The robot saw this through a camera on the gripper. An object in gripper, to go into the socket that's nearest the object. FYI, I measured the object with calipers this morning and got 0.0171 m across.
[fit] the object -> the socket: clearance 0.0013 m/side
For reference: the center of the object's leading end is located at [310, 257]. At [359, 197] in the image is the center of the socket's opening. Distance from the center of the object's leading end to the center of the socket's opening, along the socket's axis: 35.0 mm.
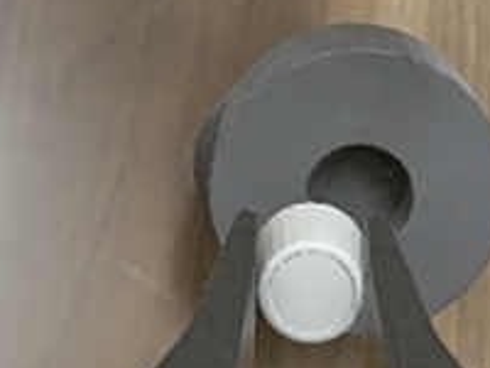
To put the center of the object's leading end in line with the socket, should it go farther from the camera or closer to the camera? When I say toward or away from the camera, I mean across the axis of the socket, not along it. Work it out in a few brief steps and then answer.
Leading end at [310, 257], socket at [359, 197]
Gap along the axis ≈ 35.0 mm
Pushed straight in, it lands at [307, 184]
Its miss has a component of 17.9 px closer to the camera
Scale that way ≈ 5.31 px/mm
Offset = 17.9 / 5.31 = 3.4 mm
Answer: Farther
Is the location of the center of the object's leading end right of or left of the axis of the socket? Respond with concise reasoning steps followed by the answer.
Leading end at [310, 257], socket at [359, 197]
Gap along the axis ≈ 35.0 mm
Pushed straight in, it lands at [307, 184]
Its miss has a component of 50.0 px left
Scale that way ≈ 5.57 px/mm
Offset = 50.0 / 5.57 = 9.0 mm
Answer: Left
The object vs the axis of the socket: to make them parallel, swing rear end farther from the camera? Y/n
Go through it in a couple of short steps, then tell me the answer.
If it were straight, the object would be seen about 22° from end-on
It's seen about 17° from end-on
Its rear end leans 22 - 17 = 5° closer to the camera, so its leading end points farther from the camera
Answer: Yes
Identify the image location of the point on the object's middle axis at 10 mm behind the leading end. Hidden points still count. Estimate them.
[311, 277]
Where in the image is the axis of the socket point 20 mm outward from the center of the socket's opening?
[365, 236]
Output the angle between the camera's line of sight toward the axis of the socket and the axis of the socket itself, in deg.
19
